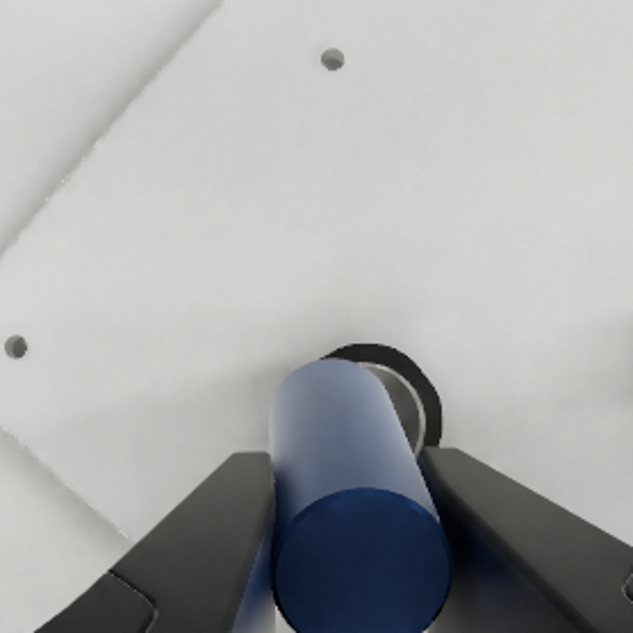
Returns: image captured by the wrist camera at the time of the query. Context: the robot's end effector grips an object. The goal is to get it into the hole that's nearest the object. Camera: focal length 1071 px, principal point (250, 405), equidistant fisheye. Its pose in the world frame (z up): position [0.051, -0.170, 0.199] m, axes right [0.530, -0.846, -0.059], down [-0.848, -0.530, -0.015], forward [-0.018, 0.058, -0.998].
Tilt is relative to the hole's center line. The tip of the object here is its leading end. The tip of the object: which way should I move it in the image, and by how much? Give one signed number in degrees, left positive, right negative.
-2.2°
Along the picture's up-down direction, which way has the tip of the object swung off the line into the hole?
Upward
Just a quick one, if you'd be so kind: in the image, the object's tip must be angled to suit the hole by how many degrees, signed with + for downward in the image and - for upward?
+15.8°
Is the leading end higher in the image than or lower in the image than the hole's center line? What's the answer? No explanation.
Higher
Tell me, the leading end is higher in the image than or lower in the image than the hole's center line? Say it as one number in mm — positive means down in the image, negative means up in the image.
-0.9
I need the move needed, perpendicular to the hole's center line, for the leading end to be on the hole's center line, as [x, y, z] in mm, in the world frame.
[1.7, -4.5, 0.0]
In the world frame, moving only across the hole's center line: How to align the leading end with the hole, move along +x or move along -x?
+x
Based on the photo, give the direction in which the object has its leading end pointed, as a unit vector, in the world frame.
[0.21, 0.18, -0.96]
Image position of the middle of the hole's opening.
(364, 424)
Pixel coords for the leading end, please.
(331, 417)
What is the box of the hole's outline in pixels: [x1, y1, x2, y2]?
[302, 362, 426, 486]
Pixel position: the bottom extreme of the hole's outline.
(364, 487)
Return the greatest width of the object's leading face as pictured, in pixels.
123 px
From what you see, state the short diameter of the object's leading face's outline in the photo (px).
118 px
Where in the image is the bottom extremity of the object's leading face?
(330, 476)
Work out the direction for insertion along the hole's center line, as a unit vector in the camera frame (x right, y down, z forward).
[0.06, 0.02, 1.00]
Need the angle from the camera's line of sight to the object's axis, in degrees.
16.0°
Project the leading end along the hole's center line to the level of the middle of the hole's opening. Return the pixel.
(330, 417)
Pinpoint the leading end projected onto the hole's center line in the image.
(367, 424)
